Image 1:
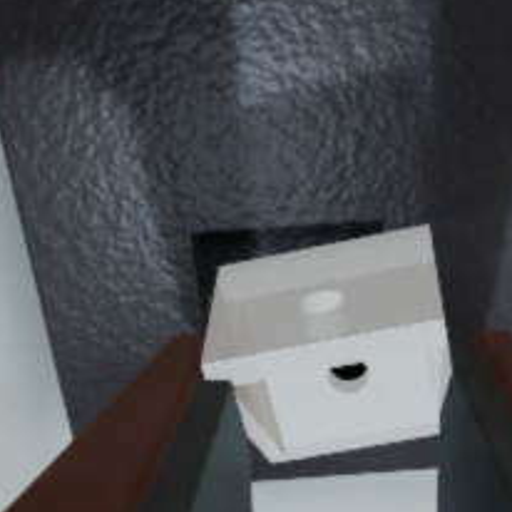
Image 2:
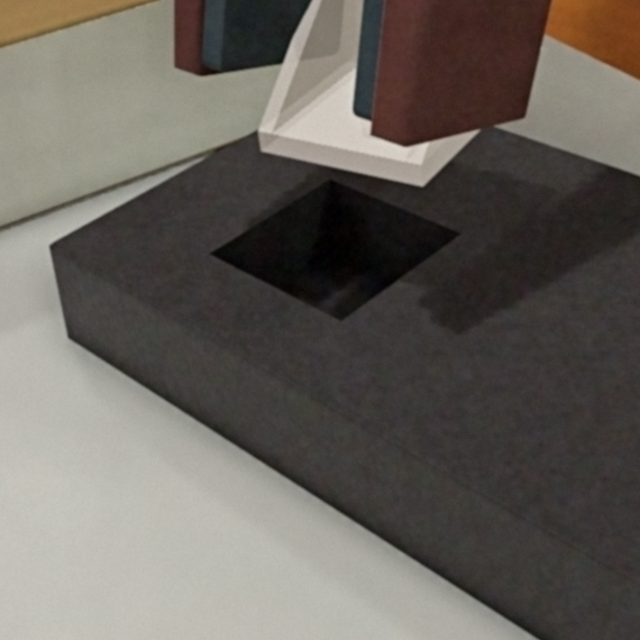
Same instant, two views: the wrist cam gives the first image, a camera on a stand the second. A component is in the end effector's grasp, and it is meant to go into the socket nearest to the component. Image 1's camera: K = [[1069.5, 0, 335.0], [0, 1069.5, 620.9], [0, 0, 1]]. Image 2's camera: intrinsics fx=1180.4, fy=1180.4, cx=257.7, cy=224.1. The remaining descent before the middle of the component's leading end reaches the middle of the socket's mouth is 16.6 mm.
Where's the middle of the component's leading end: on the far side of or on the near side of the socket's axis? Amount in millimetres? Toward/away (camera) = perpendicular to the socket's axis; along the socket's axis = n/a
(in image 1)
near side, 4.3 mm

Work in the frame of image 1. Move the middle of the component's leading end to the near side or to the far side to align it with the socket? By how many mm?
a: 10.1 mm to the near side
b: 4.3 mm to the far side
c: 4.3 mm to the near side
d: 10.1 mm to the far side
b

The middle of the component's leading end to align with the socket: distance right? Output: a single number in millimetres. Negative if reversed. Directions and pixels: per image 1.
-5.3

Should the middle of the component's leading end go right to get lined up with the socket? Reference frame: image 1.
no

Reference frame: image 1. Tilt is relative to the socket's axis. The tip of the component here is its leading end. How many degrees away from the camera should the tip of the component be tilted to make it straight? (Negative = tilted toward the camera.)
2°

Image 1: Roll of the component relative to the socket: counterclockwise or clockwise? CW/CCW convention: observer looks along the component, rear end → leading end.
counterclockwise

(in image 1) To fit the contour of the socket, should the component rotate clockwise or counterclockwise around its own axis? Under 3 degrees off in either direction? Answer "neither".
clockwise
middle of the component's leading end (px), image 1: [344, 346]
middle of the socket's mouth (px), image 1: [294, 321]
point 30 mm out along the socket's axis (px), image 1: [302, 454]
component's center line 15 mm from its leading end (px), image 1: [345, 423]
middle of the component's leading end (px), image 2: [388, 123]
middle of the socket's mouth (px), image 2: [335, 243]
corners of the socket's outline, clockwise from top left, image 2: [208, 253], [330, 179], [461, 233], [341, 321]
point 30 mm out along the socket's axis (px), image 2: [324, 18]
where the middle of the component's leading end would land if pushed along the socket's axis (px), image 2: [390, 242]
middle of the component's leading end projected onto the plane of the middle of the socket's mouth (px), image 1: [335, 282]

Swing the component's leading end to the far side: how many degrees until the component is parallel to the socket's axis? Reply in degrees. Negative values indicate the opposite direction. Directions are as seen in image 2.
+1

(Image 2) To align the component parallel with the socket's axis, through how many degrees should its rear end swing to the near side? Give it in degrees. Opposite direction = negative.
+1
